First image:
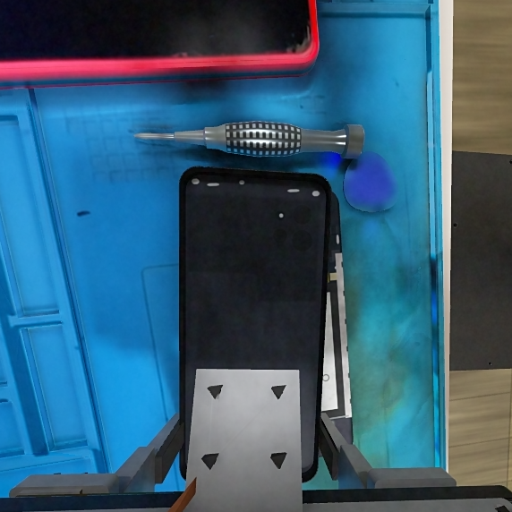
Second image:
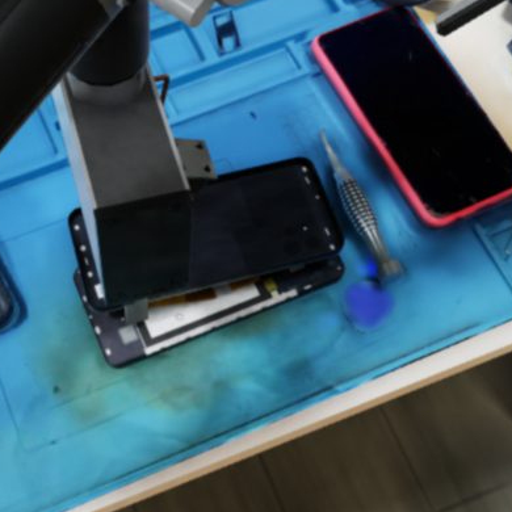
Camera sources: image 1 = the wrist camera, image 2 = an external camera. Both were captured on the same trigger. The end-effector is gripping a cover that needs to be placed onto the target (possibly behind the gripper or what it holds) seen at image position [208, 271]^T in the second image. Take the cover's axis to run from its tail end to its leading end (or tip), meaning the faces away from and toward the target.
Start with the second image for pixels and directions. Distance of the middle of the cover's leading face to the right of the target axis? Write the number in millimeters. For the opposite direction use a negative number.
-2
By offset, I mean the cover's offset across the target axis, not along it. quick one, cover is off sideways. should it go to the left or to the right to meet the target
to the right
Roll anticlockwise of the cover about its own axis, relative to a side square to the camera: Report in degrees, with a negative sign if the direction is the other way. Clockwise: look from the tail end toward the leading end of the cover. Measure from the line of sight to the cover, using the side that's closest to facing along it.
16
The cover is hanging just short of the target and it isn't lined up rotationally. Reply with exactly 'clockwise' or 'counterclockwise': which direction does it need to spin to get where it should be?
counterclockwise
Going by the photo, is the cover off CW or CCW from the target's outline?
It's off 7° CW.
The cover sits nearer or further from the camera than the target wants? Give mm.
Further, 20 mm.
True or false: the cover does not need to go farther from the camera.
True
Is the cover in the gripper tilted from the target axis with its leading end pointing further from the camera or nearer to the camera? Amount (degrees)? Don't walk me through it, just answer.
Nearer, 4°
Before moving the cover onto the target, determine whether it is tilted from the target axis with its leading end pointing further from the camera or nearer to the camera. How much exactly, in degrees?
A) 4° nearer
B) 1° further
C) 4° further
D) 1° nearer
A
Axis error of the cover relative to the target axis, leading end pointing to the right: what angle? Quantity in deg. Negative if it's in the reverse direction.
-1
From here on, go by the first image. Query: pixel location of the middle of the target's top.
(287, 335)
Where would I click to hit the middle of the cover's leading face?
(253, 333)
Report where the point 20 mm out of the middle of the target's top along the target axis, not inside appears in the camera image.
(292, 343)
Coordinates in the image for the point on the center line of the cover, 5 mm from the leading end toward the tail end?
(253, 334)
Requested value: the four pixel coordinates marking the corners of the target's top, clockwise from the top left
(204, 194), (339, 186), (355, 452), (239, 472)
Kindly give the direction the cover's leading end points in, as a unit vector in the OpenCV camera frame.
[-0.07, -0.11, 0.99]
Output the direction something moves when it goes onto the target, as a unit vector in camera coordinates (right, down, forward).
[-0.13, -0.13, 0.98]
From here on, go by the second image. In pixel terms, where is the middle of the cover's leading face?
(205, 236)
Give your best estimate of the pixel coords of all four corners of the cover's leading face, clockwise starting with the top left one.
(71, 220), (306, 165), (342, 253), (94, 314)
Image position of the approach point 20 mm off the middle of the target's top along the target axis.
(208, 257)
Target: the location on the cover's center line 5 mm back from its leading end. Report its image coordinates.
(205, 232)
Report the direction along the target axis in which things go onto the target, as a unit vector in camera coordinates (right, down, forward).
[0.02, 0.44, 0.90]
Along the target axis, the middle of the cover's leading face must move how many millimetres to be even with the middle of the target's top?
10 mm
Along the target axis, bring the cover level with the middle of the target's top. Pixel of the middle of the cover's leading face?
(205, 243)
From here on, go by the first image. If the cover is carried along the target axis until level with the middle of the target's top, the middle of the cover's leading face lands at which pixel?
(253, 329)
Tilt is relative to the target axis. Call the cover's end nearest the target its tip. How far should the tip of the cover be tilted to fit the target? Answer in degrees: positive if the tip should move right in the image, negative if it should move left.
-4°
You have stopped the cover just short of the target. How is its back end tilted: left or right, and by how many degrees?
Left, 4°
